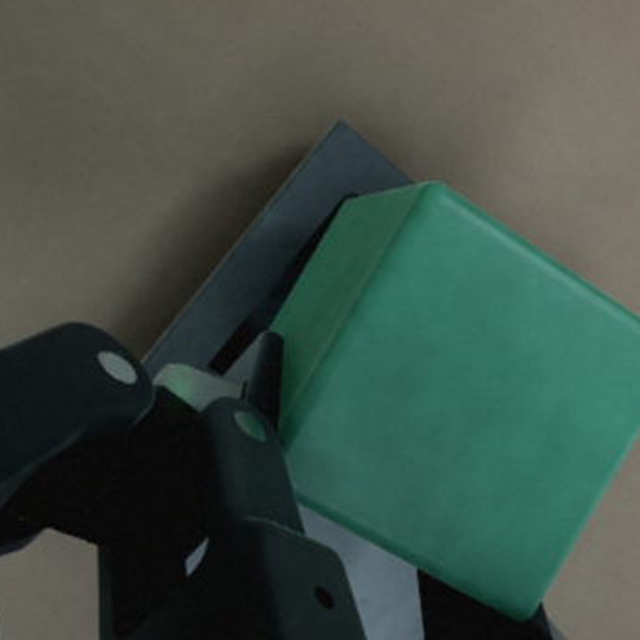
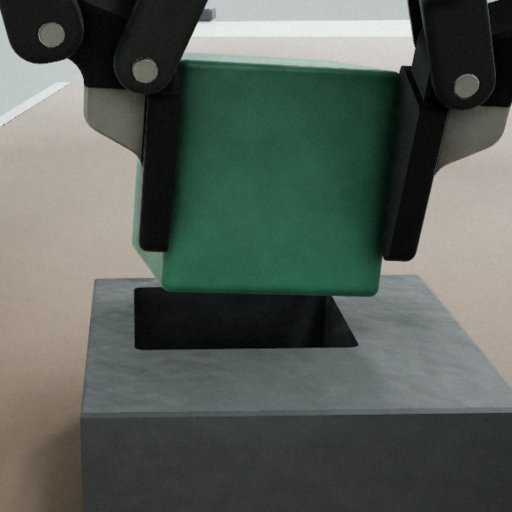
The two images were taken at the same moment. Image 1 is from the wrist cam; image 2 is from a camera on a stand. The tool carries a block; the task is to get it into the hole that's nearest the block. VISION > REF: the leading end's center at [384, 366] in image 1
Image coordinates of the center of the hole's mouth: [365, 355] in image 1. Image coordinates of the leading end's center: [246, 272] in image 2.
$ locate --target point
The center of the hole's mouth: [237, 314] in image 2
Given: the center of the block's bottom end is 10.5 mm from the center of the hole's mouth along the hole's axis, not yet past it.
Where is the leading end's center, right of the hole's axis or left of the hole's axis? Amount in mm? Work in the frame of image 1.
right, 1.9 mm
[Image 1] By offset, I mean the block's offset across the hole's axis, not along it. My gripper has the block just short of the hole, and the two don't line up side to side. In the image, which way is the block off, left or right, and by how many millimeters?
Right, 1.9 mm
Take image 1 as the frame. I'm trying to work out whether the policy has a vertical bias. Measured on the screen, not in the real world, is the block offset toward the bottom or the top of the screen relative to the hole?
Bottom
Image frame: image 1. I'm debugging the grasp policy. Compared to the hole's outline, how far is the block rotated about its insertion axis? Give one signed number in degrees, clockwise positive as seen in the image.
-8.0°
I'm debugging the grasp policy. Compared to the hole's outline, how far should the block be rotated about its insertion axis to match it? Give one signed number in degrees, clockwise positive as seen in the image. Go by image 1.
8.0°
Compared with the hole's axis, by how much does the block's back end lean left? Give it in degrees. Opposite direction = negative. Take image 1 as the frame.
-5.3
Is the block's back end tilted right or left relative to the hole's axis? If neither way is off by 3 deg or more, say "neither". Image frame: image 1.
right
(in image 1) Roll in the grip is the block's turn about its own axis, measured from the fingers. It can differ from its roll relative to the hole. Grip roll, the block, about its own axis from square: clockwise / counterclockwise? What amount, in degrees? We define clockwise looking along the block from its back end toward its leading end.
counterclockwise, 7.4 deg
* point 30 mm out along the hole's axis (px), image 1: [396, 376]
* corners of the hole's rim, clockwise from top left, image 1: [350, 187], [525, 337], [380, 515], [199, 374]
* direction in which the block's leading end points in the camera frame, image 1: [-0.21, -0.11, 0.97]
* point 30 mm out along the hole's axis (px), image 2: [239, 192]
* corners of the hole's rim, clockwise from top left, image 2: [133, 287], [325, 285], [360, 347], [134, 350]
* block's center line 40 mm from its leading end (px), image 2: [261, 103]
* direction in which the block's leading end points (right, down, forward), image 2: [-0.06, 0.96, 0.26]
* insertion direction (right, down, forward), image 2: [0.01, 0.95, 0.32]
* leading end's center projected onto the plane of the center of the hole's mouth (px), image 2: [246, 314]
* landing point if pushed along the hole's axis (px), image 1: [374, 359]
